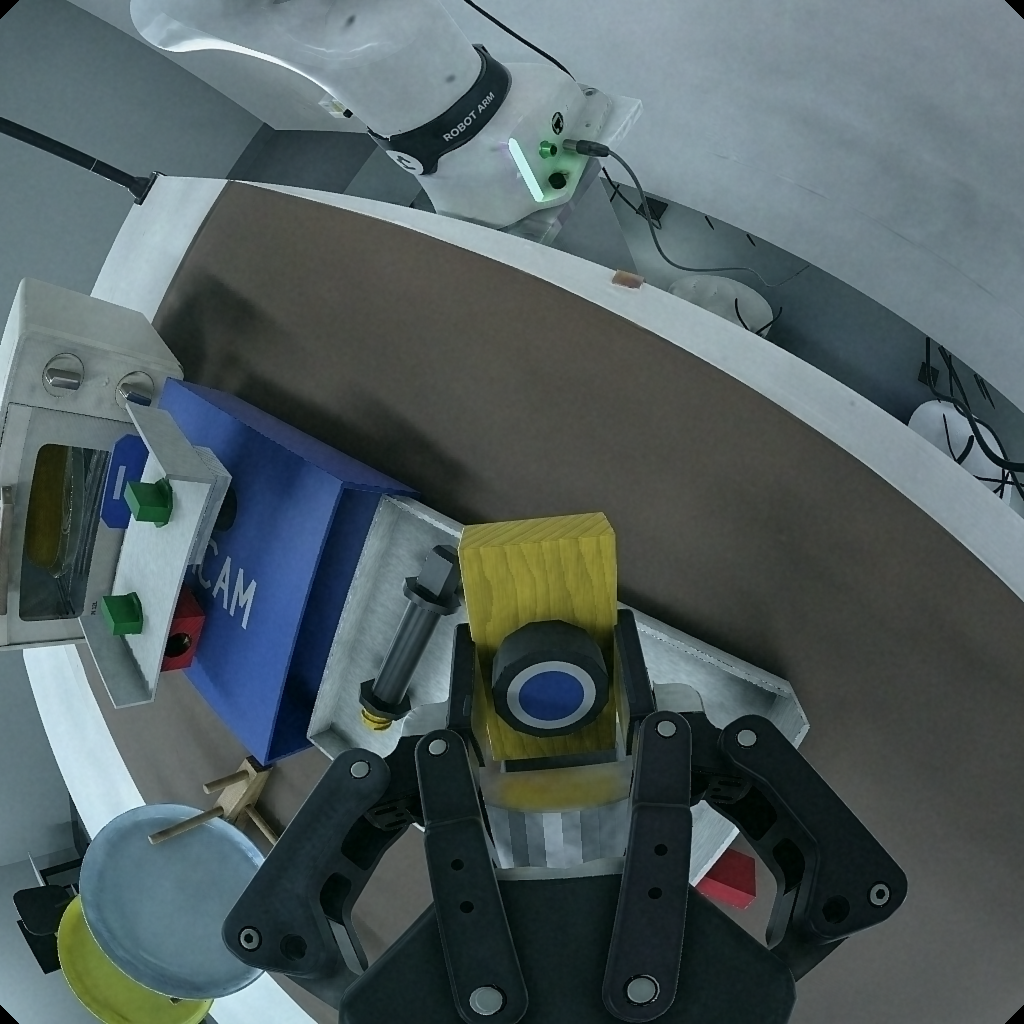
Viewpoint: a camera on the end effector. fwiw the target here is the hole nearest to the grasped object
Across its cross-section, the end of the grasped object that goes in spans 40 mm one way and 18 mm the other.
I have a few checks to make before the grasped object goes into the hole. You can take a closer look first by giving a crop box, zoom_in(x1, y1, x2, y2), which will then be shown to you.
zoom_in(340, 500, 740, 900)
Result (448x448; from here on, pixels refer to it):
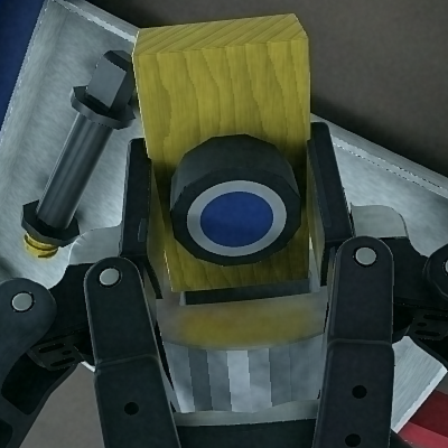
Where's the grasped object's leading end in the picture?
(238, 266)
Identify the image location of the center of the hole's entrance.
(248, 287)
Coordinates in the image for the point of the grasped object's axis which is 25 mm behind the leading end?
(233, 204)
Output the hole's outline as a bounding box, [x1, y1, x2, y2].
[179, 269, 320, 305]
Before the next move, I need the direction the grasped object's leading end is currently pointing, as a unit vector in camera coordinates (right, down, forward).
[0.10, 0.95, 0.31]
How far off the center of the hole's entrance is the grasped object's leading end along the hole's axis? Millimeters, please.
6.6 mm
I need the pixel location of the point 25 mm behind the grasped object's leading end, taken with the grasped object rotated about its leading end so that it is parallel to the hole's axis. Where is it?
(232, 189)
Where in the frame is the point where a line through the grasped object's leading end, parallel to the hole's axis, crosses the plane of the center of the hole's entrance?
(240, 286)
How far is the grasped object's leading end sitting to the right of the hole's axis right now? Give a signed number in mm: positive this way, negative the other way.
-2.4
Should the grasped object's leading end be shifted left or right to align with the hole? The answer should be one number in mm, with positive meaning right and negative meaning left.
2.4
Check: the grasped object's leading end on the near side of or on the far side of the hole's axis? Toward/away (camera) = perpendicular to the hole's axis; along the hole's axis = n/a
Far side
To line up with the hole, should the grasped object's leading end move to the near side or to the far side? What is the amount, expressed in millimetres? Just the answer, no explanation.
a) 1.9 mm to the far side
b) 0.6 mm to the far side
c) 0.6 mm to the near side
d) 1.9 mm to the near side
d
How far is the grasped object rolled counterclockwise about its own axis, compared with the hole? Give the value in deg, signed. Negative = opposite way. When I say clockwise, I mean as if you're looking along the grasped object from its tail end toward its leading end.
0
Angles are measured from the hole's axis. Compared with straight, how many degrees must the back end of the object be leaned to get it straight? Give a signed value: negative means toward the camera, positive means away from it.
+24°
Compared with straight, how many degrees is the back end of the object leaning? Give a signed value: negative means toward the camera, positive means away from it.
-24°
